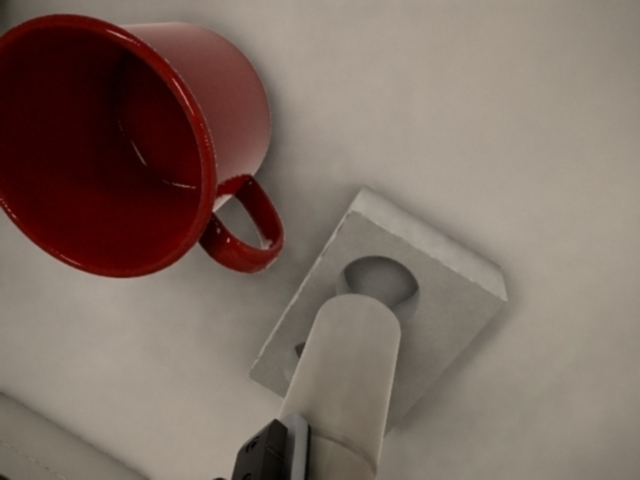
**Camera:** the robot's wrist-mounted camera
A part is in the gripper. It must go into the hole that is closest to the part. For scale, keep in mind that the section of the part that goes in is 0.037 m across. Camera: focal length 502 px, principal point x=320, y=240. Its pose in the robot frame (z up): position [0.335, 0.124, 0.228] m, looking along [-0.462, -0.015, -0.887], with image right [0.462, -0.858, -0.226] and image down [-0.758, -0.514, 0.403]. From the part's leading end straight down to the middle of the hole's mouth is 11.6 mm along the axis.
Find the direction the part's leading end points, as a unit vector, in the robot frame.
[0.16, 0.05, -0.99]

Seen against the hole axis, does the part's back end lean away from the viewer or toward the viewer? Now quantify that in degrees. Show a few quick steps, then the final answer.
If it were straight, the part would be seen about 35° from end-on
It's seen about 44° from end-on
Its back end leans 44 - 35 = 9° away from the viewer, so its leading end points toward the viewer
=> 9° away

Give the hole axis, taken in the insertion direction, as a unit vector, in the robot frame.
[0.00, 0.00, -1.00]

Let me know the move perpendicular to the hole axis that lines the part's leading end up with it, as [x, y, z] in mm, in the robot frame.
[11.2, -0.8, 0.0]

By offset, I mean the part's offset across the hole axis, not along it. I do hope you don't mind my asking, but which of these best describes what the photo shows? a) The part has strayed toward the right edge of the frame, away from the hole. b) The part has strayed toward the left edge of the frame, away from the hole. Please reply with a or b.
b

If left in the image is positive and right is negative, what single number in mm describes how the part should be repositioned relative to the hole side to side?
-4.2 mm

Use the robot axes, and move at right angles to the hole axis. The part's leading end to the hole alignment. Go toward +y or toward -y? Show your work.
Move to the right ≈ 4.2 mm, along [0.31, -0.95, 0.00]
Move away from the viewer ≈ -10.5 mm, along [-0.95, -0.31, 0.00]
y: 4.2 × -0.95 + -10.5 × -0.31 = -0.7 mm
=> -y

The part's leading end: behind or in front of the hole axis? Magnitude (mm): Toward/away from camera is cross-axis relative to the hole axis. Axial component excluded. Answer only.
10.5 mm behind

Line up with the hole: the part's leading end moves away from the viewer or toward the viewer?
toward
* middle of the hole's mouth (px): x=376, y=293
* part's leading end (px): x=358, y=324
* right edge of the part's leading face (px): x=399, y=335
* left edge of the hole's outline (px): x=336, y=282
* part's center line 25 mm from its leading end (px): x=346, y=366
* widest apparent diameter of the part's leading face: 83 px
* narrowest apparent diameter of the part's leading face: 60 px
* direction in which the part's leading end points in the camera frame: [0.25, -0.54, 0.80]
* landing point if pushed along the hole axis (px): x=362, y=310
